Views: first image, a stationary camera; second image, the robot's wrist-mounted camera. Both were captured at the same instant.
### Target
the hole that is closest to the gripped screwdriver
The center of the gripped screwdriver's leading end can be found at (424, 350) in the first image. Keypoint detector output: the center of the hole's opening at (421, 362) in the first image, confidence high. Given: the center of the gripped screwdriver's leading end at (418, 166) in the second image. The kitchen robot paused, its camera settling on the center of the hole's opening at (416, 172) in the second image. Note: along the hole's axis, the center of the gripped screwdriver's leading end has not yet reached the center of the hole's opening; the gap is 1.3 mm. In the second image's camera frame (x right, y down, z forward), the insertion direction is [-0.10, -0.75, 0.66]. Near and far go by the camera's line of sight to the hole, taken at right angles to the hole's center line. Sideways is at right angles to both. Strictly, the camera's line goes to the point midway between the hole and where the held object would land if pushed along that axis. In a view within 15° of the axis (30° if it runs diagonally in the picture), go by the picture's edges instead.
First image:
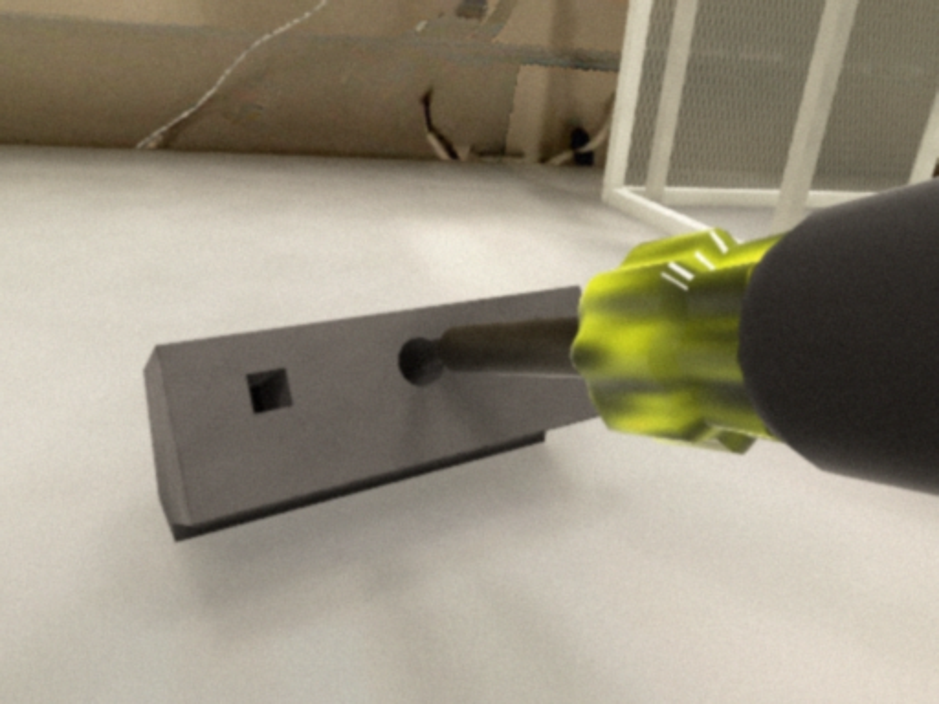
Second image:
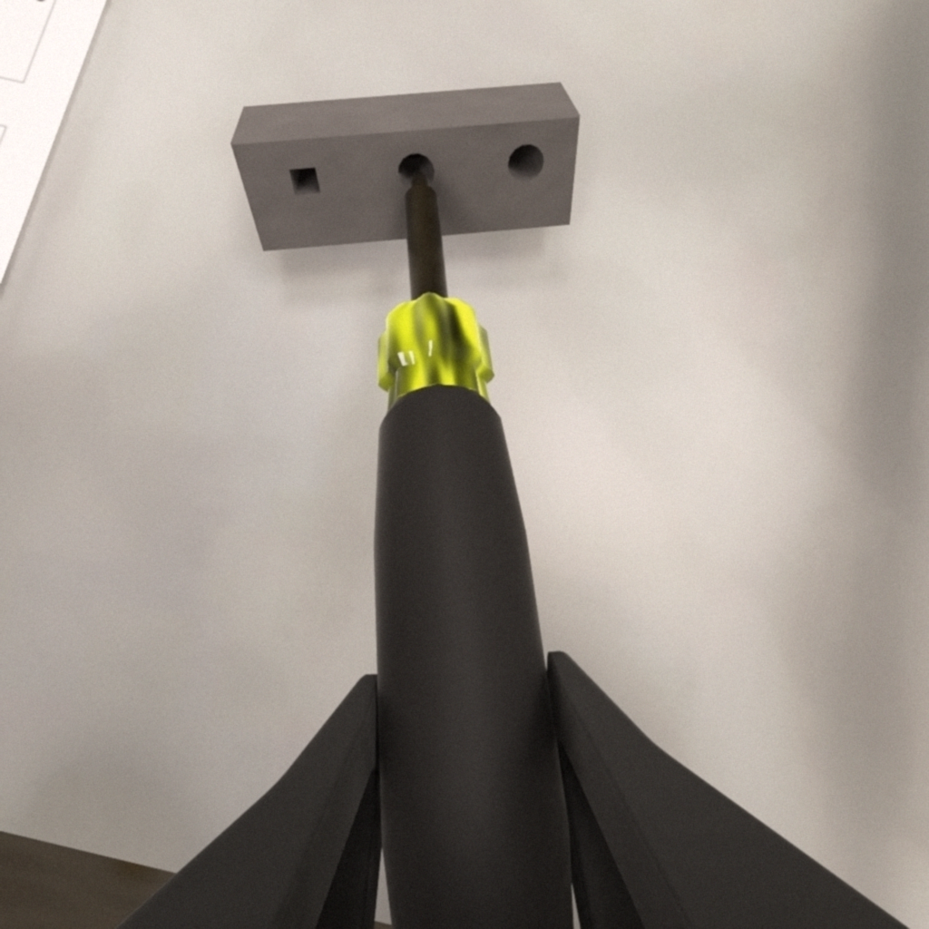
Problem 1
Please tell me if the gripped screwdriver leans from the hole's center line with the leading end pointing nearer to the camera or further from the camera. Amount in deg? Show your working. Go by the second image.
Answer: If it were straight, the gripped screwdriver would be seen about 23° from end-on
It's seen about 33° from end-on
Its tail end leans 33 - 23 = 10° further from the camera, so its leading end points nearer to the camera
Final answer: Nearer, 10°
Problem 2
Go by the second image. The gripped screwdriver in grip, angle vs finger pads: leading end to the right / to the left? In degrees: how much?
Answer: Left, 3°
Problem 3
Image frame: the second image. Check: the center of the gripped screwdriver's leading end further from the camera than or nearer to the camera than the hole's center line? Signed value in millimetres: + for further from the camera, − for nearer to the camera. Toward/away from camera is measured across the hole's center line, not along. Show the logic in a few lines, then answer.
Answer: The second image: leading end at (418, 166), hole at (416, 172)
The first image: leading end at (424, 350), hole at (421, 362)
Let g be the gap along the axis, d the offset away from the second image's camera, and s the offset to the right in the second image
s ≈ 0.8 mm
In the second image it looks -1.5 mm out along the axis: 0.4 g + 0.92 d = -1.5
In the first image it looks 1.6 mm out along the axis: 0.45 g - 0.14 d + 0.88 s = 1.6
Solving: g = 1.3 mm, d = -2.2 mm
Final answer: -2.2
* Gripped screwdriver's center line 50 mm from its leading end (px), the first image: (575, 346)
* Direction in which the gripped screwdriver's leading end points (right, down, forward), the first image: [-0.50, 0.01, 0.87]
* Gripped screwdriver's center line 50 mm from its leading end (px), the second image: (428, 290)
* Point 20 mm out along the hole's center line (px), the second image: (419, 205)
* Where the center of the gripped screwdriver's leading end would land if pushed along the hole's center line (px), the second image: (417, 164)
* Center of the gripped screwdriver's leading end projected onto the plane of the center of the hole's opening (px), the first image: (422, 351)
